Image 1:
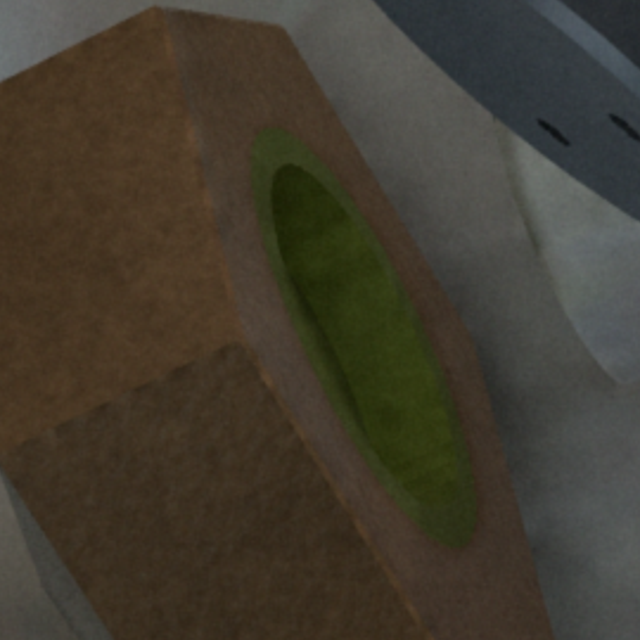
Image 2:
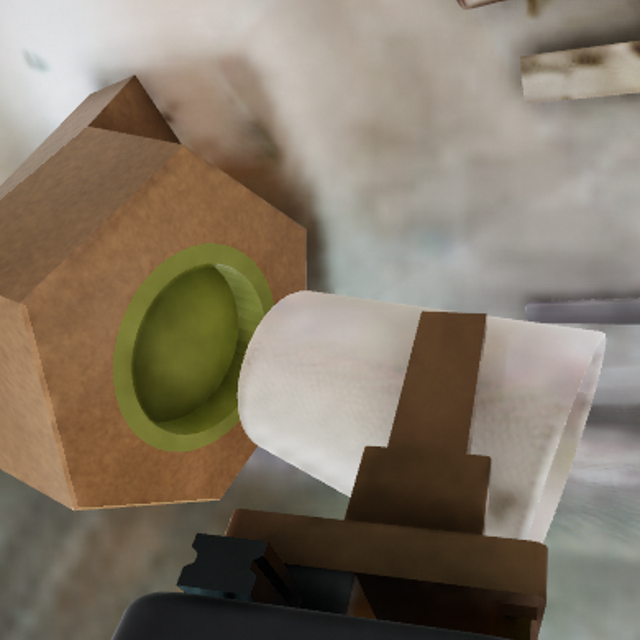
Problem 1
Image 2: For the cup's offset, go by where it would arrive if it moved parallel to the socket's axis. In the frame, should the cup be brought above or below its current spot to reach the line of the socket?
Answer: Below

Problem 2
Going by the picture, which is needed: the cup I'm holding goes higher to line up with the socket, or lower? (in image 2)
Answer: lower

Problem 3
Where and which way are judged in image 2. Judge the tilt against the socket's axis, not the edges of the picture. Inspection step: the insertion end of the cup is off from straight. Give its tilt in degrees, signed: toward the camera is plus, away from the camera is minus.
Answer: 3°
